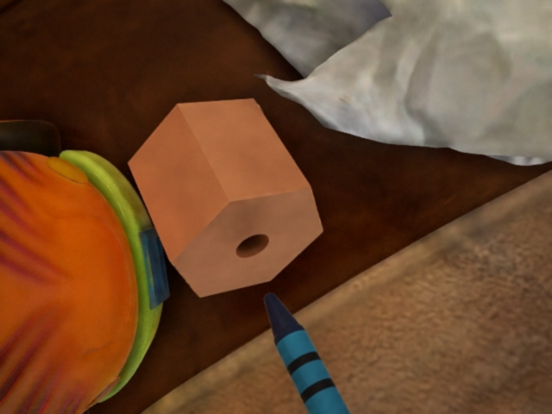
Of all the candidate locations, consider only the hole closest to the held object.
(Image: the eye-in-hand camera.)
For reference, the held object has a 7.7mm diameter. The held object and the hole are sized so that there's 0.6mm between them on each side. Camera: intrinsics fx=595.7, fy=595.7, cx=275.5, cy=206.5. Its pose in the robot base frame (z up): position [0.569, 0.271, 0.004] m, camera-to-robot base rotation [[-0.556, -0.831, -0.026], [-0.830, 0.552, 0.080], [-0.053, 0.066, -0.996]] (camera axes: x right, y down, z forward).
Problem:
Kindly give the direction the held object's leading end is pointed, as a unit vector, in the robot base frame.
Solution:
[0.83, -0.01, -0.56]

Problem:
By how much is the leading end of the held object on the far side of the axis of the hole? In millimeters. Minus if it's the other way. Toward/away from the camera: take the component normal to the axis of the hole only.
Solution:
0

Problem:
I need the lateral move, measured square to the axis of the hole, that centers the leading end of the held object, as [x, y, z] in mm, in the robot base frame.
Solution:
[-0.1, -2.2, -0.2]

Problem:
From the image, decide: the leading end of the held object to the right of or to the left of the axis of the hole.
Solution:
Left

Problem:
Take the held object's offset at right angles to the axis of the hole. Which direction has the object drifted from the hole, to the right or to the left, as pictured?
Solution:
It has drifted to the left.
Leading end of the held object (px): (268, 294)
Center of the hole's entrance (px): (252, 246)
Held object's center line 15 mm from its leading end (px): (296, 349)
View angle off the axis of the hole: 59°
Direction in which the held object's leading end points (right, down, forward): [-0.43, -0.73, 0.53]
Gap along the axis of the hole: 14 mm
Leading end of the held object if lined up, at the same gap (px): (276, 290)
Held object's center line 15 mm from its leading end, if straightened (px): (296, 349)
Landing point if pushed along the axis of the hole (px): (244, 250)
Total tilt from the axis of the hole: 1°
